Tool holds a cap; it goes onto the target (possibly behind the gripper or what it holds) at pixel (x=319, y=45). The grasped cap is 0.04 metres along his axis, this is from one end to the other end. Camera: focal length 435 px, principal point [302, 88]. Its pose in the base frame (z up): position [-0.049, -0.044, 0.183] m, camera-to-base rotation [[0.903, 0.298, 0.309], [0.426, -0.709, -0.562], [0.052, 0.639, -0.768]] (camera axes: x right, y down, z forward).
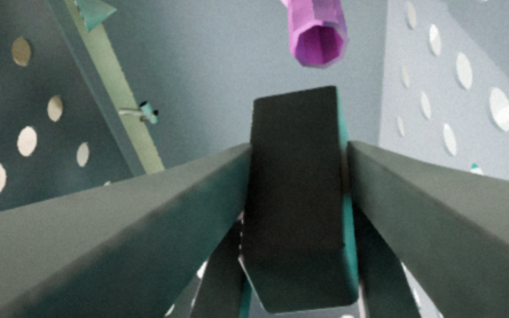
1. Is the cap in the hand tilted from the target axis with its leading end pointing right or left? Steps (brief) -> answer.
Leading end at [303, 125]
30 mm back along its center line: [302, 232]
If it were straight, that would be at [312, 243]
The difference has a component of 8.4 px left
At about 5.62 px/mm, that's 8.4 / 5.62 = 1.5 mm
Its tail end leans asin(1.5 / 30) = 3° that way, so its leading end points right
=> Right

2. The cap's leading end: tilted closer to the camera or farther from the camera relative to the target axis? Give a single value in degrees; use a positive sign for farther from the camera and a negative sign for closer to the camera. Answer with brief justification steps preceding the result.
If it were straight, the cap would be seen about 45° from end-on
It's seen about 39° from end-on
Its tail end leans 45 - 39 = 6° closer to the camera, so its leading end points farther from the camera
=> 6

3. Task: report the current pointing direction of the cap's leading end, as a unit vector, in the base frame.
[0.10, -0.07, -0.99]

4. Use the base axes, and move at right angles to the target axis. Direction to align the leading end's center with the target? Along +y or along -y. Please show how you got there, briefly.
Move right ≈ 5.9 mm, along [0.86, 0.51, 0.00]
Move farther from the camera ≈ -9.9 mm, along [0.51, -0.86, 0.00]
y: 5.9 × 0.51 + -9.9 × -0.86 = 11.5 mm
=> +y

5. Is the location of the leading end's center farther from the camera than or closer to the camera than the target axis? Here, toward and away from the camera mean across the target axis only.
Farther

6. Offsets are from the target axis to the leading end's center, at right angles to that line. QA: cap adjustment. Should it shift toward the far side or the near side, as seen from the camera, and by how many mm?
Near side, 9.9 mm

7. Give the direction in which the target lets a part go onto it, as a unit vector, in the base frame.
[0.00, 0.00, -1.00]

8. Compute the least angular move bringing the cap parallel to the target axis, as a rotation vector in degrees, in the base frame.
[4, 6, 0]

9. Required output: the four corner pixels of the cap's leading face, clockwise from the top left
[251, 99], [337, 84], [351, 150], [272, 162]

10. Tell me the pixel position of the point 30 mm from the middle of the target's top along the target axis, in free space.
[331, 131]

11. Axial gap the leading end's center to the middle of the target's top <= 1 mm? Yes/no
No

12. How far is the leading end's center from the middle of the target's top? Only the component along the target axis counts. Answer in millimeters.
17.6 mm

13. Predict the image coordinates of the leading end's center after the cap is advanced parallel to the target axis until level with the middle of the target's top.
[299, 78]
